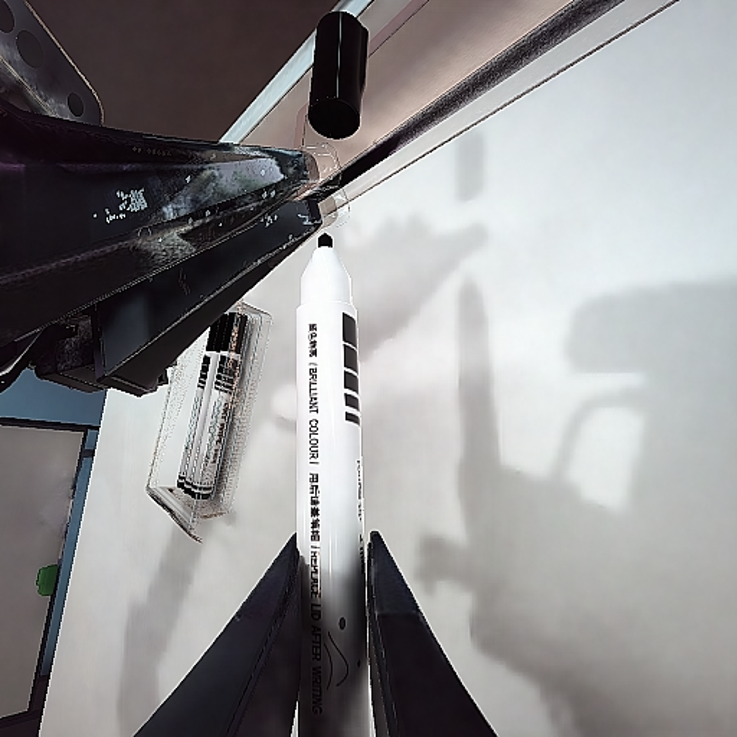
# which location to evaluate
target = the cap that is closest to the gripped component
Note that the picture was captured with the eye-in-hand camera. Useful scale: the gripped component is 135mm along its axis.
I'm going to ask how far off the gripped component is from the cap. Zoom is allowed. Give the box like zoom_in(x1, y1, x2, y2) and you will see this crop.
zoom_in(130, 20, 500, 390)
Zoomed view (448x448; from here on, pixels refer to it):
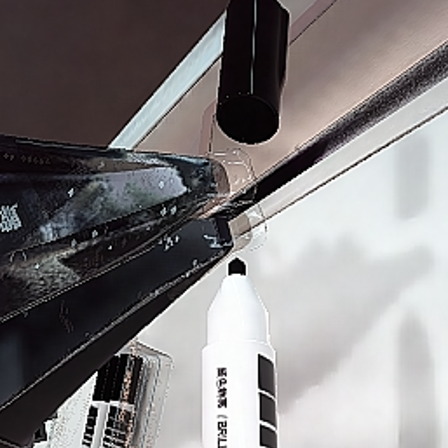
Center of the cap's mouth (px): (247, 120)
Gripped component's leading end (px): (236, 257)
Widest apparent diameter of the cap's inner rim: 58 px
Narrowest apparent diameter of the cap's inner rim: 45 px
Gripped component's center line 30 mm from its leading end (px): (239, 384)
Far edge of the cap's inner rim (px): (245, 142)
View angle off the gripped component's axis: 59 degrees
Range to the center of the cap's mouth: 14.3 cm
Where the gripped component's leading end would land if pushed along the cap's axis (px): (247, 127)
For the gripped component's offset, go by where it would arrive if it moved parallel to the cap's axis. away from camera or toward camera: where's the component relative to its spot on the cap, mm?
away from camera, 2.1 mm
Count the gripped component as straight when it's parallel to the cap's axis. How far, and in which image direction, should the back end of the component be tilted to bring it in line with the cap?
5° to the left
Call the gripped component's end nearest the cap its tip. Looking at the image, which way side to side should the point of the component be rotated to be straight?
Right
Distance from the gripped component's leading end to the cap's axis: 2.1 mm
